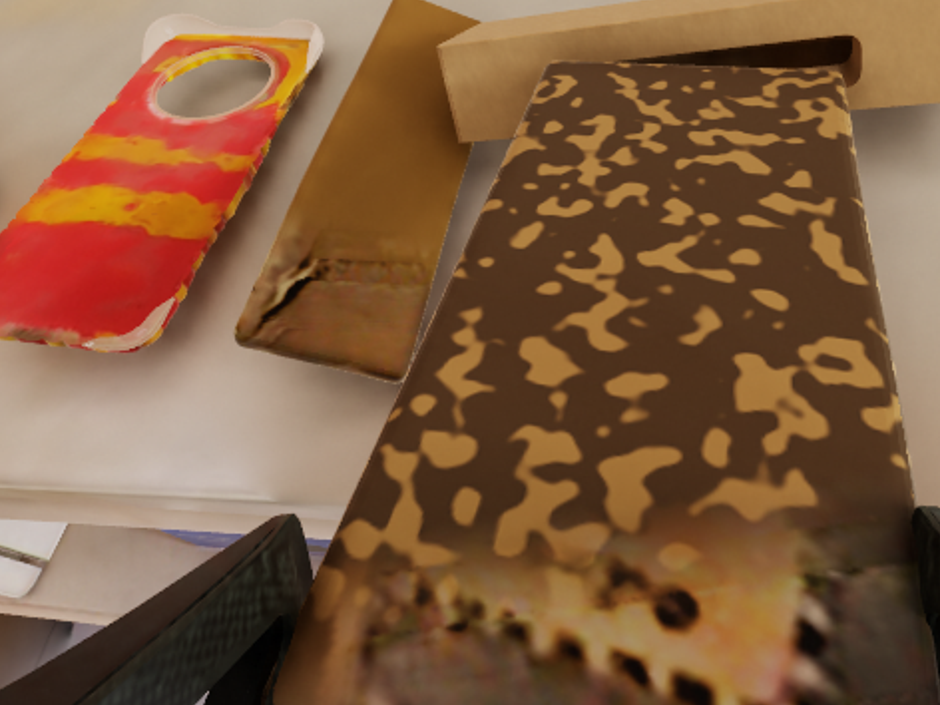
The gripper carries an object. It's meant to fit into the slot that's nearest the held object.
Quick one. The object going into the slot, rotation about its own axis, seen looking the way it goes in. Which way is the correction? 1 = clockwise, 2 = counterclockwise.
2
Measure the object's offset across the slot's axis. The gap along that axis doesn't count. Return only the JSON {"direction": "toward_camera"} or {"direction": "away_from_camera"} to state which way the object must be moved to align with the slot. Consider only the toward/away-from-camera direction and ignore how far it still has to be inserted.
{"direction": "toward_camera"}
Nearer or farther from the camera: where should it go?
nearer
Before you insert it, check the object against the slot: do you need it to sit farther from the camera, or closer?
Closer
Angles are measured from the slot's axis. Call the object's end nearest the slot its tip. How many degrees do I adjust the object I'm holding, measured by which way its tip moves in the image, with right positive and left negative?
6°
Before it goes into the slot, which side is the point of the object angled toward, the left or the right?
It's angled toward the left.
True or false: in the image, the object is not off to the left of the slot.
False
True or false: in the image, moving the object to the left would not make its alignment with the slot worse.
False
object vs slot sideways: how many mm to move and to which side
3.6 mm, right
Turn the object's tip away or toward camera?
away
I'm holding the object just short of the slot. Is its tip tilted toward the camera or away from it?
Toward the camera.
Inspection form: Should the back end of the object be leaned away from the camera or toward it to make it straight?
The back end should be leaned 14° toward the camera.
